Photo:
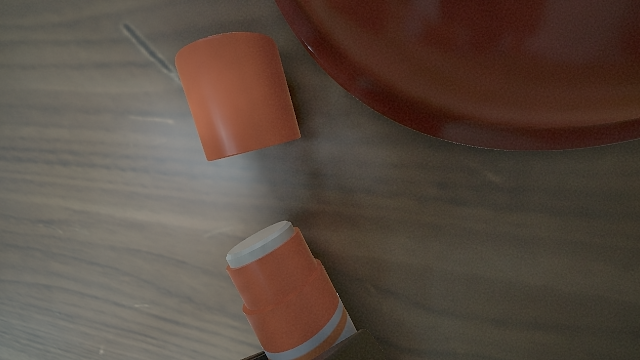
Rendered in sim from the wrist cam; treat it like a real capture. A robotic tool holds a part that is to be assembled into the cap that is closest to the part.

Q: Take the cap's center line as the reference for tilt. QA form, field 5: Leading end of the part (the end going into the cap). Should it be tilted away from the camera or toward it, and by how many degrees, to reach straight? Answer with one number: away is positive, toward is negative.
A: -10.1°
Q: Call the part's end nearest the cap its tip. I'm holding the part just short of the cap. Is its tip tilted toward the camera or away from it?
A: Away from the camera.
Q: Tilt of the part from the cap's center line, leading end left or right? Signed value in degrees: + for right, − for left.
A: -10.3
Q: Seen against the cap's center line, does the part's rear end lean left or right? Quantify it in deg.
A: right, 10.3°
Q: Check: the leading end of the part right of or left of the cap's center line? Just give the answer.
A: left
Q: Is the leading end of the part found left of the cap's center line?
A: yes
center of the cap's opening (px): [255, 149]
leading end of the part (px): [258, 236]
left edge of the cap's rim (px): [212, 160]
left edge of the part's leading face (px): [224, 254]
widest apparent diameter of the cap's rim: 88 px
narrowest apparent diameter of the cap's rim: 2 px
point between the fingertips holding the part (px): [331, 345]
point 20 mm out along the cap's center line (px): [275, 215]
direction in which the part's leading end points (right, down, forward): [-0.45, -0.89, -0.06]
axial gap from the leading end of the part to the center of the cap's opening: 24.8 mm
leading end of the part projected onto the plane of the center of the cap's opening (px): [232, 155]
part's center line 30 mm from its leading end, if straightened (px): [285, 322]
